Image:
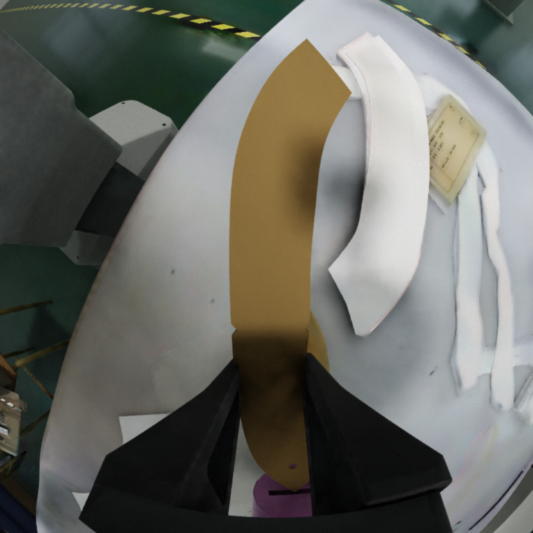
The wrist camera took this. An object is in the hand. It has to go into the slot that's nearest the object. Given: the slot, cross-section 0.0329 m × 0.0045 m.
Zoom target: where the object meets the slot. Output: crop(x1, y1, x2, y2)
crop(230, 353, 410, 533)
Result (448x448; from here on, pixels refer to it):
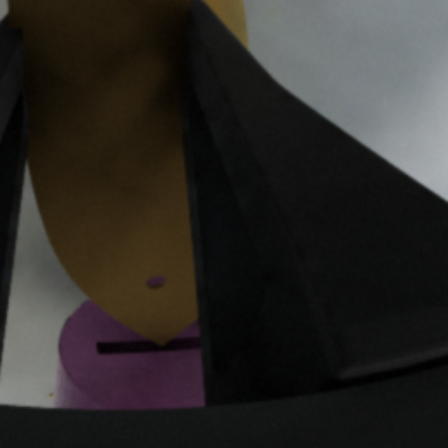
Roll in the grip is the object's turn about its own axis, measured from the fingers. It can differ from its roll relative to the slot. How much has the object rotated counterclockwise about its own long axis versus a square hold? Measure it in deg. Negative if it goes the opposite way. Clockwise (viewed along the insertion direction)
7
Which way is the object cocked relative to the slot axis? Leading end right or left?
Right
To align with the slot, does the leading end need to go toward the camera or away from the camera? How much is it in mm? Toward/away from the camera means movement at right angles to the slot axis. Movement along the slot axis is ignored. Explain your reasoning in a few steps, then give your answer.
Leading end at (161, 344), slot at (161, 345)
Gap along the axis ≈ 3.5 mm
Pushed straight in, it lands at (159, 352)
Its miss has a component of 7.6 px toward the camera
Scale that way ≈ 2.66 px/mm
Offset = 7.6 / 2.66 = 2.9 mm
Final answer: 2.9 mm away
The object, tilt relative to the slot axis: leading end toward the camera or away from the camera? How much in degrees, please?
11° away
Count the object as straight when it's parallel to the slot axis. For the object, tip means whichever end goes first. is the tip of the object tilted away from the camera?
yes
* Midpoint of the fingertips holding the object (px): (105, 32)
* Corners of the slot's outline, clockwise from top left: (96, 342), (221, 334), (225, 345), (97, 354)
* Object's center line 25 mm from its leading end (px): (168, 292)
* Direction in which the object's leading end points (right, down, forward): [0.00, 0.98, 0.18]
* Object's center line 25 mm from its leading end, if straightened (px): (175, 278)
